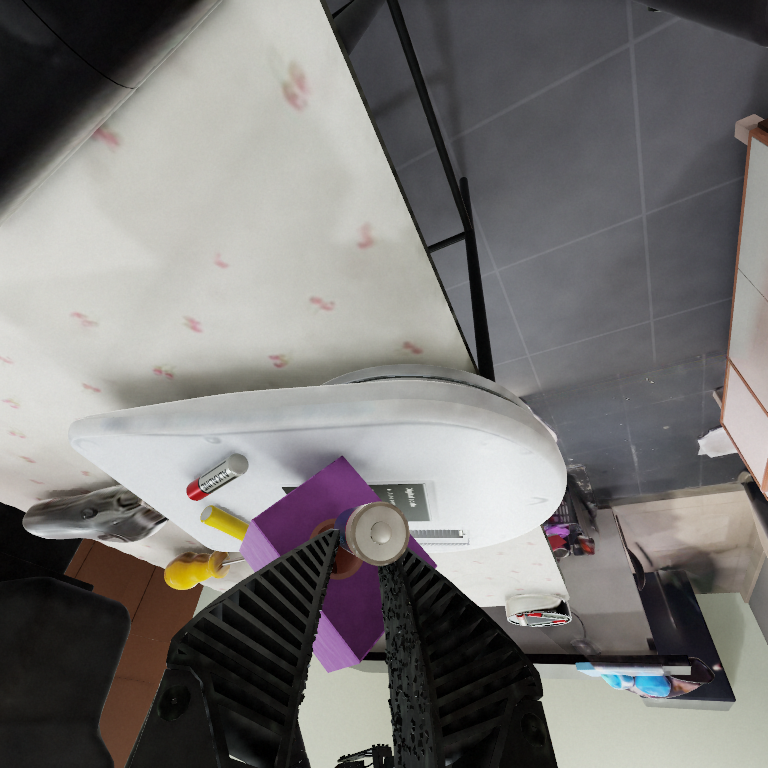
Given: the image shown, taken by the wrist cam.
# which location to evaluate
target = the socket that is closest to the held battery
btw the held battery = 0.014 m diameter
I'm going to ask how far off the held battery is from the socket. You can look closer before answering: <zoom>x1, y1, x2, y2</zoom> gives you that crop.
<zoom>240, 410, 470, 640</zoom>
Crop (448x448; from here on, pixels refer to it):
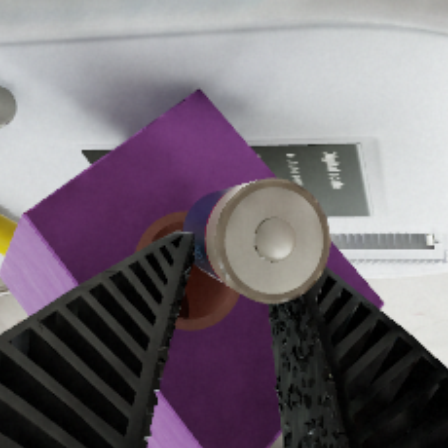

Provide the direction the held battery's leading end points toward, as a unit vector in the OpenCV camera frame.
[-0.20, 0.32, 0.93]

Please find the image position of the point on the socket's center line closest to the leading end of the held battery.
(222, 233)

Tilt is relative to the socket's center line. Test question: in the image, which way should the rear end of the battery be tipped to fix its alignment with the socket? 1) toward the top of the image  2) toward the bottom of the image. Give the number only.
1

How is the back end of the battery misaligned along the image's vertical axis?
Tilted down

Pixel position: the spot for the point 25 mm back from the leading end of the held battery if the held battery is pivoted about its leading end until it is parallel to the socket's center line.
(274, 177)

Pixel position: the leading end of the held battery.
(221, 232)

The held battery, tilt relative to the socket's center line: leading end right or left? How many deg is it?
right, 9°

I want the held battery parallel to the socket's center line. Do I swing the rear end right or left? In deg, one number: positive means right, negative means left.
9

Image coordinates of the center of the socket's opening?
(189, 268)

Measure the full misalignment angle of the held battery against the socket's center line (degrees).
23°
